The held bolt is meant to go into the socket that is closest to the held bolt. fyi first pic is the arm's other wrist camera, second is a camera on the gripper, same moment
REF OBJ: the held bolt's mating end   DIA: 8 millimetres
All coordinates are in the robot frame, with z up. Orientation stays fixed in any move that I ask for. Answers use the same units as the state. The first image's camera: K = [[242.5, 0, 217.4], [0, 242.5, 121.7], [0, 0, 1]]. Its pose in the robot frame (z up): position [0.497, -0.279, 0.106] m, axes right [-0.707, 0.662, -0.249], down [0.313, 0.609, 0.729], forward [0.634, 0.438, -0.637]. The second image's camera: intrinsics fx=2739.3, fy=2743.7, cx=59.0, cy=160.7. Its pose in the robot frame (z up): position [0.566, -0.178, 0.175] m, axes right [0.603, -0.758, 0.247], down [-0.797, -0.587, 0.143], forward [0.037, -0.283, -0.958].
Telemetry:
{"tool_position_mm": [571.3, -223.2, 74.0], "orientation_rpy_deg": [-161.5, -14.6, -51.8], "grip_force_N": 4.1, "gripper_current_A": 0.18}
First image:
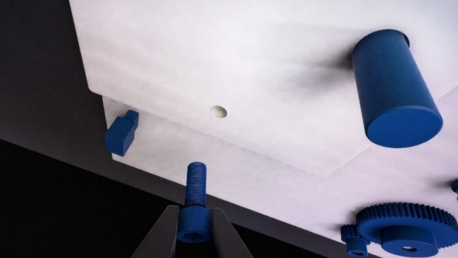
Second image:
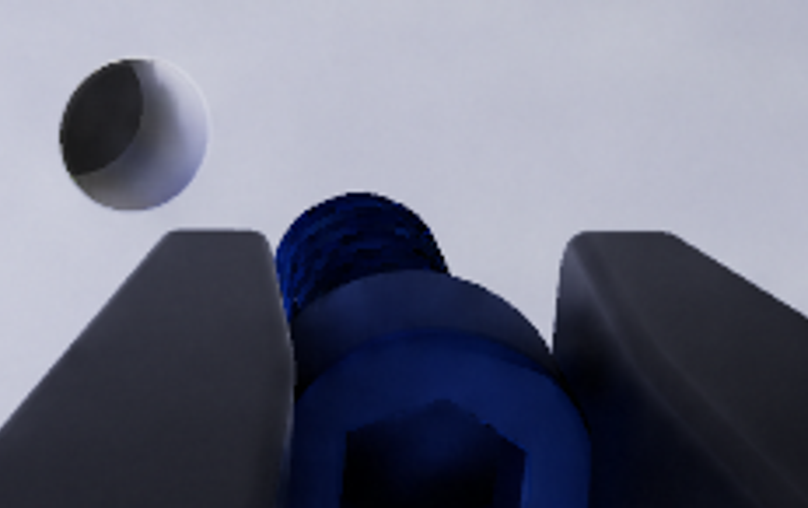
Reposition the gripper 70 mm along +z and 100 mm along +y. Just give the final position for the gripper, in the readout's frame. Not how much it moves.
[571.3, -123.2, 144.0]
